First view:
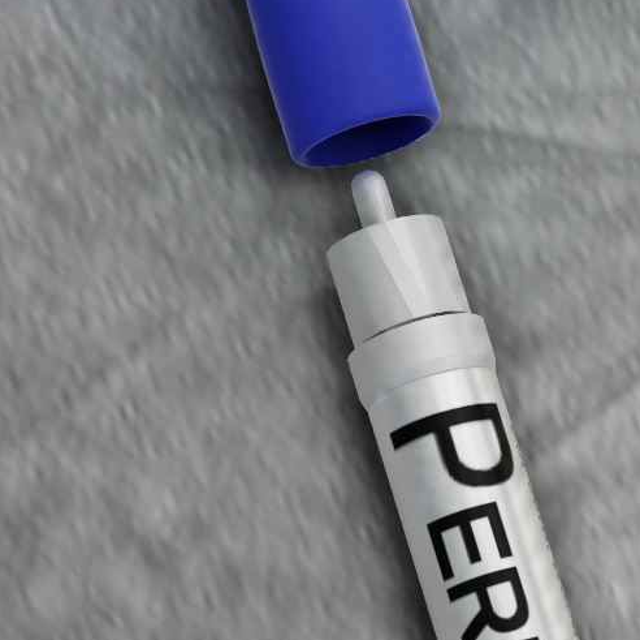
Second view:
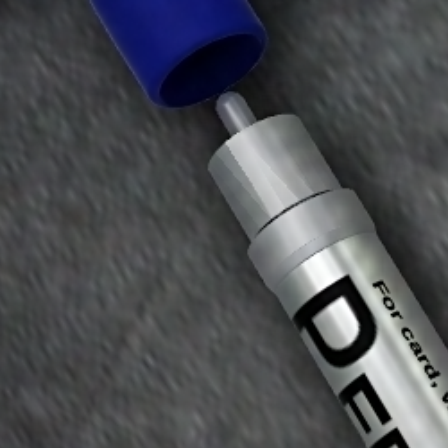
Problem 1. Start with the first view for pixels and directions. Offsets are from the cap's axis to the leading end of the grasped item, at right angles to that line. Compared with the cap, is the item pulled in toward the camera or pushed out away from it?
Pushed out
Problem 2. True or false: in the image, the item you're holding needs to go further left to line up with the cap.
False
